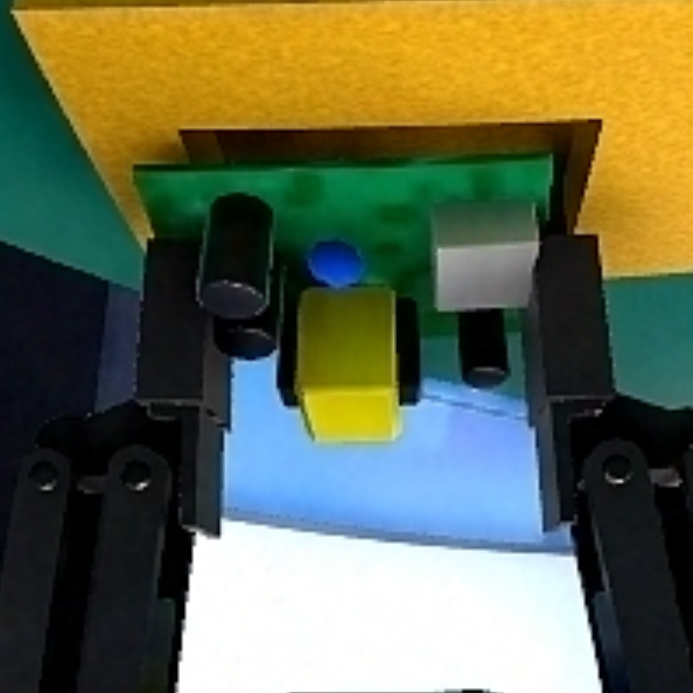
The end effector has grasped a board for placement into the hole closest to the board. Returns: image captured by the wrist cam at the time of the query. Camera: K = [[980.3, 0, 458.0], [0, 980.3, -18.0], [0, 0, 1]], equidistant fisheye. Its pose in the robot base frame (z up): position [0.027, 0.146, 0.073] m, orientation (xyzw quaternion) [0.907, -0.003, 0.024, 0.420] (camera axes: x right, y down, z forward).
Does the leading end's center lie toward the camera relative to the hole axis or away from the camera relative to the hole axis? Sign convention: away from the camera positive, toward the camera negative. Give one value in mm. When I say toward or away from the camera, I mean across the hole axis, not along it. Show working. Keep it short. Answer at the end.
Leading end at (351, 255), hole at (395, 201)
Gap along the axis ≈ 7.0 mm
Pushed straight in, it lands at (352, 206)
Its miss has a component of 5.2 px away from the camera
Scale that way ≈ 3.56 px/mm
Offset = 5.2 / 3.56 = 1.5 mm
Final answer: 1.5
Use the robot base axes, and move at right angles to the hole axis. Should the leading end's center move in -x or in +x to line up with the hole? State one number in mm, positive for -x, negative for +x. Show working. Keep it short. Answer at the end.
Move right ≈ 5.6 mm, along [1.00, -0.06, 0.00]
Move away from the camera ≈ -1.5 mm, along [-0.06, -1.00, 0.00]
x: 5.6 × 1.0 + -1.5 × -0.06 = 5.7 mm
Final answer: -5.7
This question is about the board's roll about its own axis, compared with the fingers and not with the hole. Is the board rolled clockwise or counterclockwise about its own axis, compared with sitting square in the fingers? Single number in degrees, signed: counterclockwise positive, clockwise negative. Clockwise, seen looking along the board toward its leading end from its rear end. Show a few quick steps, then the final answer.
Across its leading end, its midline runs from (165, 258) to (542, 247)
Square in the fingers, that would run from (164, 254) to (542, 250)
So it's rolled about 2° counterclockwise
Final answer: 2
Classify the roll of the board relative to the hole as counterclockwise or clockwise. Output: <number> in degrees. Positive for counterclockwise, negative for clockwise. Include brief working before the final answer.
Across its leading end, its midline runs from (165, 258) to (542, 247)
Matched to the hole, that would run from (165, 257) to (542, 247)
So it's rolled about 0°
Final answer: 0
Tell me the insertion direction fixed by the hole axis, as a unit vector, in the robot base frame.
[0.00, 0.00, -1.00]
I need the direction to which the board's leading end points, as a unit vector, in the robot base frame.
[-0.01, -0.22, -0.98]
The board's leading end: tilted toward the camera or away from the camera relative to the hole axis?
away
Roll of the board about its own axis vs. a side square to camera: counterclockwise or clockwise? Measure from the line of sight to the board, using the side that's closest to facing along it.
counterclockwise
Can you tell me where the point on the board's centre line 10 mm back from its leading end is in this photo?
(350, 322)
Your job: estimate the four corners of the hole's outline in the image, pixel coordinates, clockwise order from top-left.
(176, 129), (604, 118), (569, 252), (233, 261)
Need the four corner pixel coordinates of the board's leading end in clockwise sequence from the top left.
(132, 163), (552, 150), (534, 324), (193, 333)
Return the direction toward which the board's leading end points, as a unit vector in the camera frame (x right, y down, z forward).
[-0.06, -0.60, 0.80]
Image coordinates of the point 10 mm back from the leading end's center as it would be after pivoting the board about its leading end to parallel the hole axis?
(351, 330)
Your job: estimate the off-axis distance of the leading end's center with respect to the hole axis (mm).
5.7
